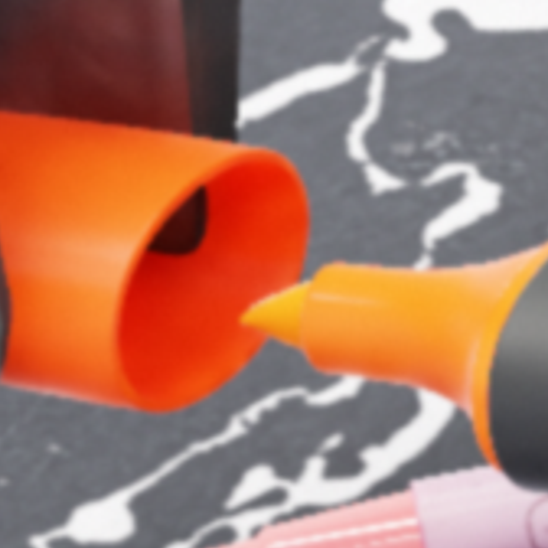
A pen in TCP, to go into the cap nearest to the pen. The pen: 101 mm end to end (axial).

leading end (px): [252, 309]
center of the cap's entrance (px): [213, 280]
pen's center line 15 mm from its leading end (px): [432, 330]
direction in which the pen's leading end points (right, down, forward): [-0.84, -0.09, 0.54]
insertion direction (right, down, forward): [-0.84, -0.14, 0.52]

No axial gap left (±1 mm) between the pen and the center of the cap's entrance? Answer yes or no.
no
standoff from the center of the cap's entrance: 6 mm
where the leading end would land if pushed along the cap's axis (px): [186, 297]

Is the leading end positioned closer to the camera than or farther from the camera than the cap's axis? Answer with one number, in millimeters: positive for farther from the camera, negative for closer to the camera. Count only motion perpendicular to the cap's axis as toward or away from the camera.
-3

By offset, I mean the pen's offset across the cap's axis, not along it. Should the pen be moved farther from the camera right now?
Yes

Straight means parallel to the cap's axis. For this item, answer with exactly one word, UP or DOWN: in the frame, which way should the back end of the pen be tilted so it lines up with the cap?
DOWN

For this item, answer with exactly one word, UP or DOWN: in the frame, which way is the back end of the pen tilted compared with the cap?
UP
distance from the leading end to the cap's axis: 4 mm
